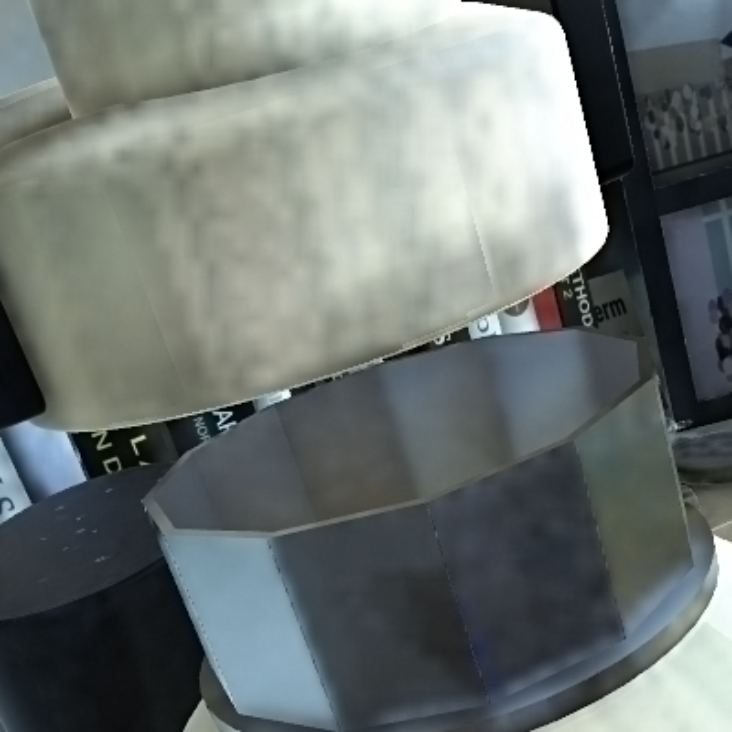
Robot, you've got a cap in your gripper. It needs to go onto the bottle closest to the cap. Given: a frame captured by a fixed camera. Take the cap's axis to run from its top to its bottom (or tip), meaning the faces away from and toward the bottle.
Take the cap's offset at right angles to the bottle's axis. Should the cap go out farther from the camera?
No

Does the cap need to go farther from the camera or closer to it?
Closer to the camera, by 3.2 mm.

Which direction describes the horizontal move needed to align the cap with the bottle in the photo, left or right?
Right
